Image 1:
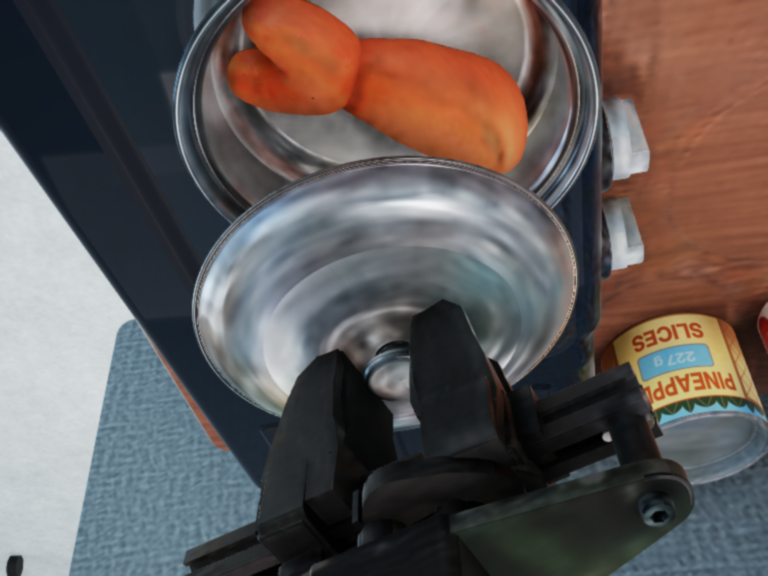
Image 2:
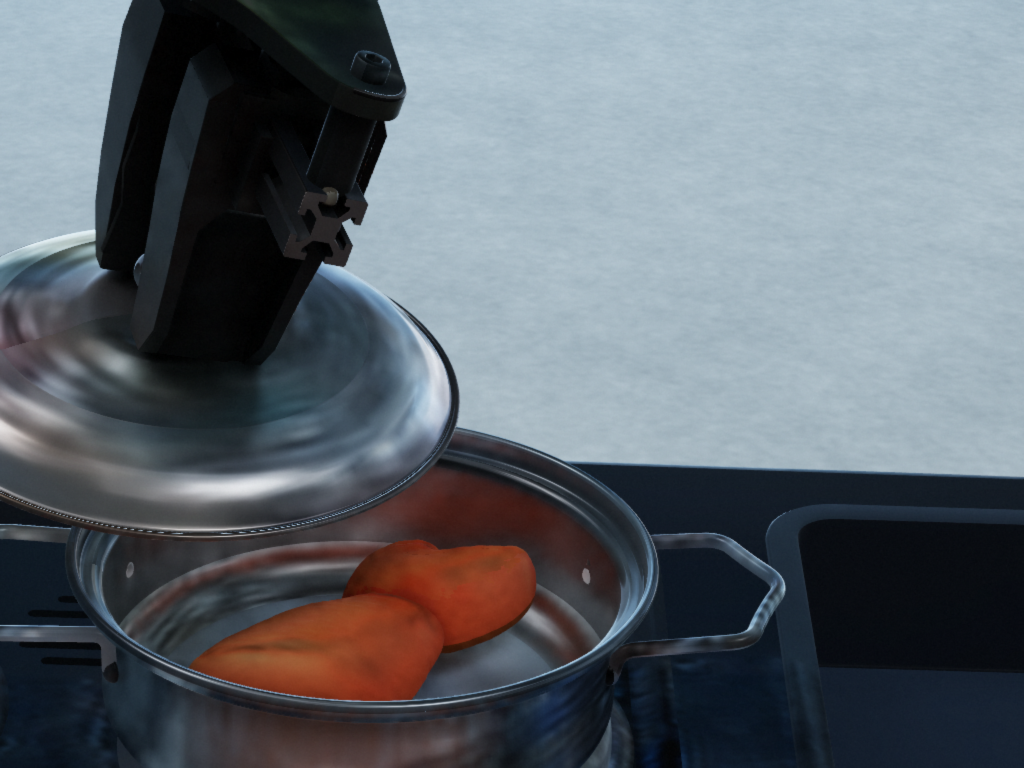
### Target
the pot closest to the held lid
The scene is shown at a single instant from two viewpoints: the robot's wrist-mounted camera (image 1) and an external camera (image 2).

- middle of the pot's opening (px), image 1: x=387, y=136
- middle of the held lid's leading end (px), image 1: x=388, y=308
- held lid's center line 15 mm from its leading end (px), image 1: x=395, y=354
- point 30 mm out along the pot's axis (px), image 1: x=393, y=226
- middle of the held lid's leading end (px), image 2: x=179, y=384
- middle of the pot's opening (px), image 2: x=364, y=550
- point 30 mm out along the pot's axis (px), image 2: x=367, y=392
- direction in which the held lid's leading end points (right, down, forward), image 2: [-0.12, 0.84, 0.52]
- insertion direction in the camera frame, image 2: [-0.04, 0.90, 0.44]
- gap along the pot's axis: 26.5 mm
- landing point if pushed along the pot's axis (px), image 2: x=180, y=522
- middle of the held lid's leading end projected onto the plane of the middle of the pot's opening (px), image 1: x=383, y=231
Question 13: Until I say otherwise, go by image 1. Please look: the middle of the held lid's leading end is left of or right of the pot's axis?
left
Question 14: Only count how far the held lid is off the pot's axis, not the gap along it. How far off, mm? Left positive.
2.4 mm
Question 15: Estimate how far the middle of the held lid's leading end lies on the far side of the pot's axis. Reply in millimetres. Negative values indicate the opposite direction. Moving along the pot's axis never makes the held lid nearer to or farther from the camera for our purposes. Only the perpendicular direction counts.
32.8
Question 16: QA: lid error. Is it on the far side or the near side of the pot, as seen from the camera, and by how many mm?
Far side, 32.8 mm
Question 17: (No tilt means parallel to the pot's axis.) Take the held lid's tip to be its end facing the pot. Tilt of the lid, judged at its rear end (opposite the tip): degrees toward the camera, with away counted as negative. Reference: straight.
5°
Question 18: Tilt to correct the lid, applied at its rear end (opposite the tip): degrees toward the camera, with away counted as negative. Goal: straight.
-5°
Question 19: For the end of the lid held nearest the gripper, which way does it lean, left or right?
right
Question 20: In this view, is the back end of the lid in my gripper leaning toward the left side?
No
